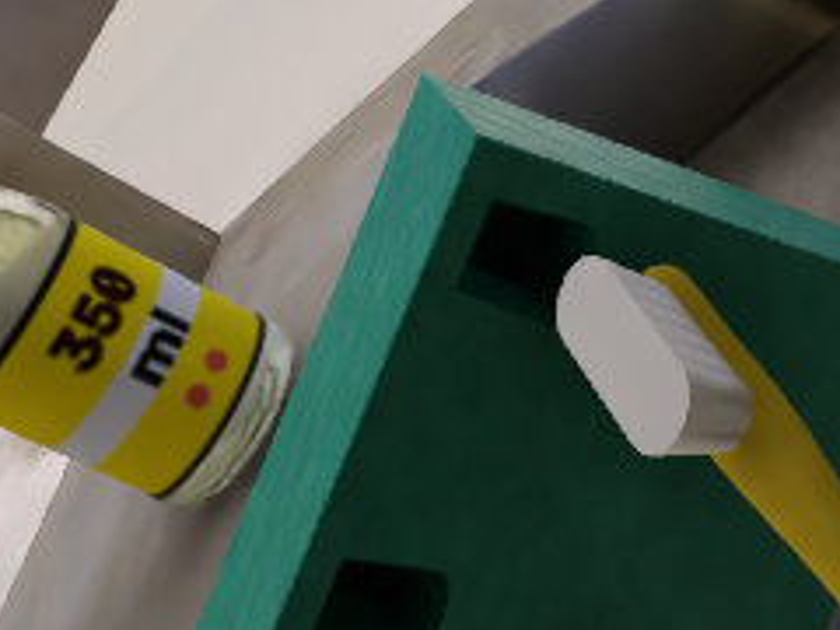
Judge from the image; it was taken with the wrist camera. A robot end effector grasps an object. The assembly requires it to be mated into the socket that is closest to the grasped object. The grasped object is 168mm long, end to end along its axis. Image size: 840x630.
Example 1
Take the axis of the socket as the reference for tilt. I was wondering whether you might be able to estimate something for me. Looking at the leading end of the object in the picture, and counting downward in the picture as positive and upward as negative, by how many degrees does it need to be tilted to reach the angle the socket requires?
+16°
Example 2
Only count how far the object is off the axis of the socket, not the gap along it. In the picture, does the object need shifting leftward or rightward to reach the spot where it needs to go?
It needs shifting leftward.
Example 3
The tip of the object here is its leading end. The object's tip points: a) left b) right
a
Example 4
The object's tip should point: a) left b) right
b
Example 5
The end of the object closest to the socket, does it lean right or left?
It leans left.
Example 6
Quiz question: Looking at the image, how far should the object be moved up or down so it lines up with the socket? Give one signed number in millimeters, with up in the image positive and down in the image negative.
-3 mm
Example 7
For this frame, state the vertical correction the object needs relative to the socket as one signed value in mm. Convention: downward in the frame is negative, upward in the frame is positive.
-3 mm
